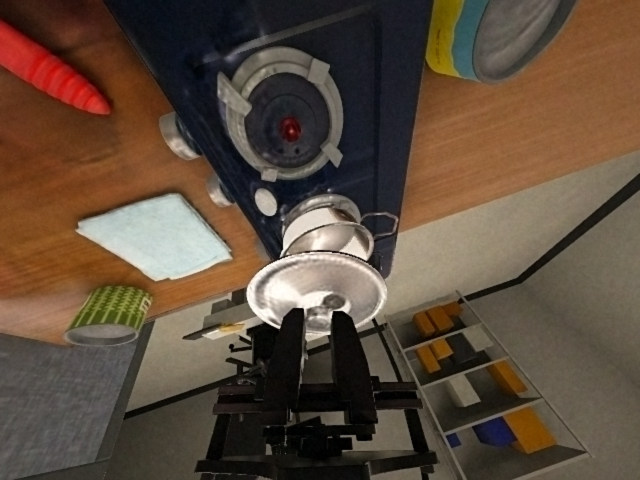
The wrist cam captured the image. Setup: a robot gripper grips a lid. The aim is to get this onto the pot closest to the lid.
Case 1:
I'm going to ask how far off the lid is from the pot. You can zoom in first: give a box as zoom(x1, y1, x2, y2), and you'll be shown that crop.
zoom(110, 120, 420, 430)
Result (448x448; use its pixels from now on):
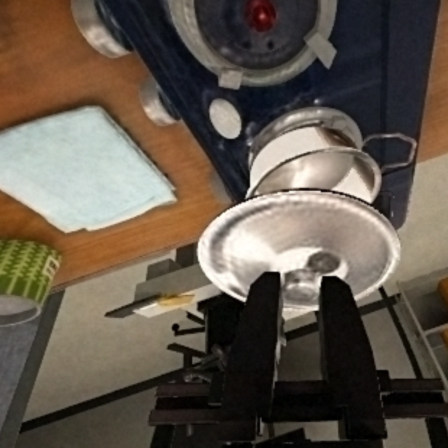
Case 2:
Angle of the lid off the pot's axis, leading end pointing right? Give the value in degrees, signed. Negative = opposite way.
12
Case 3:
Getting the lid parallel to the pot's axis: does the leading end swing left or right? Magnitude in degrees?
Left, 12°
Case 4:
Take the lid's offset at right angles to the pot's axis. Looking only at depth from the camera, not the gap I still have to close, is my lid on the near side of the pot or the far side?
It's on the near side.
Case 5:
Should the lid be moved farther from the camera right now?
Yes
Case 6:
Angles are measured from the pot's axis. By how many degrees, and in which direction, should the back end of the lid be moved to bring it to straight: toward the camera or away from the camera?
10°, away from the camera
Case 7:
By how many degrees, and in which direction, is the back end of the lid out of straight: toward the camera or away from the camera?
10°, toward the camera
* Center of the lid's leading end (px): (300, 261)
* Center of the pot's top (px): (314, 202)
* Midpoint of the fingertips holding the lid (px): (300, 280)
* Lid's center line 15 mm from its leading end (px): (301, 290)
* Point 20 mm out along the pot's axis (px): (323, 228)
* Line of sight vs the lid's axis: 56°
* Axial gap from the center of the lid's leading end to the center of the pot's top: 45.7 mm
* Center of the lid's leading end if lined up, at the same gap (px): (337, 267)
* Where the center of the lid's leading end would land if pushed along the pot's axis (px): (282, 190)
